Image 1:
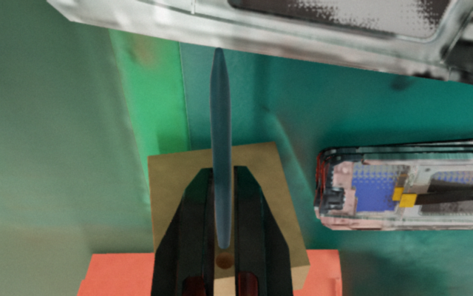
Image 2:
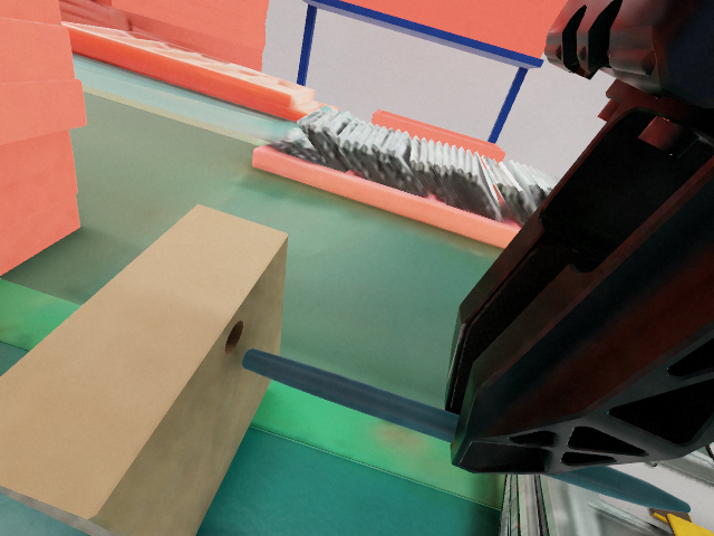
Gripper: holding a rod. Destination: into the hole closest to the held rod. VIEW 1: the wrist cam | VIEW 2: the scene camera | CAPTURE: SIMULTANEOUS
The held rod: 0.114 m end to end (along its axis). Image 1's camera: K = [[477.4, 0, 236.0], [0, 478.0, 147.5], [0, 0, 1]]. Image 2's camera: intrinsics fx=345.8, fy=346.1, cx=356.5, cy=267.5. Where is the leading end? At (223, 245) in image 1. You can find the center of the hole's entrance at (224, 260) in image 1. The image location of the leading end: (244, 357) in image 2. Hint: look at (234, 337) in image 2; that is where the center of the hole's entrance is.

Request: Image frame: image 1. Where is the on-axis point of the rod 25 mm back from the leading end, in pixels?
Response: (223, 216)

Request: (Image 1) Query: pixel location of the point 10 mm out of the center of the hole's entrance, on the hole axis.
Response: (225, 250)

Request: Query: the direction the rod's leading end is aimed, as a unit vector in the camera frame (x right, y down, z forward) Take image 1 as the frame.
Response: [-0.01, 0.63, 0.77]

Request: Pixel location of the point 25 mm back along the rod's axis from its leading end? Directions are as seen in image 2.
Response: (339, 389)

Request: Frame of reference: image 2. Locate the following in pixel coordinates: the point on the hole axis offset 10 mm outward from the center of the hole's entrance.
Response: (273, 351)

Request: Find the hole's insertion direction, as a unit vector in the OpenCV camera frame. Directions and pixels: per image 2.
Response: [-0.95, -0.31, 0.05]

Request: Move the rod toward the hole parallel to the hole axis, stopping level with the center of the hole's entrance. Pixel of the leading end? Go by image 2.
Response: (234, 353)

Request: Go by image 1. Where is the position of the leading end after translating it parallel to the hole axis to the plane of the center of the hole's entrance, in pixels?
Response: (223, 247)

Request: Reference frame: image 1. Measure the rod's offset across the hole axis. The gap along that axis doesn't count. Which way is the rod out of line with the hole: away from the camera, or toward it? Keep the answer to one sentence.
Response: It is out of line away from the camera.

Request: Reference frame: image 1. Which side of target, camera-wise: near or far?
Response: Far.

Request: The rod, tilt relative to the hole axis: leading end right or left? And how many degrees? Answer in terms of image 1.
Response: 2° right

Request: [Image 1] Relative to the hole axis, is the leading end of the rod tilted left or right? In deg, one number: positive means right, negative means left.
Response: 2

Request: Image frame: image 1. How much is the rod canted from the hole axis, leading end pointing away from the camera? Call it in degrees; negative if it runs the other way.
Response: -1

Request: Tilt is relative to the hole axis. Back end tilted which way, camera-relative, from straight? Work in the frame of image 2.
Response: Away from the camera.

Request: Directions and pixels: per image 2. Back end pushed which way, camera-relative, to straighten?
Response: Toward the camera.
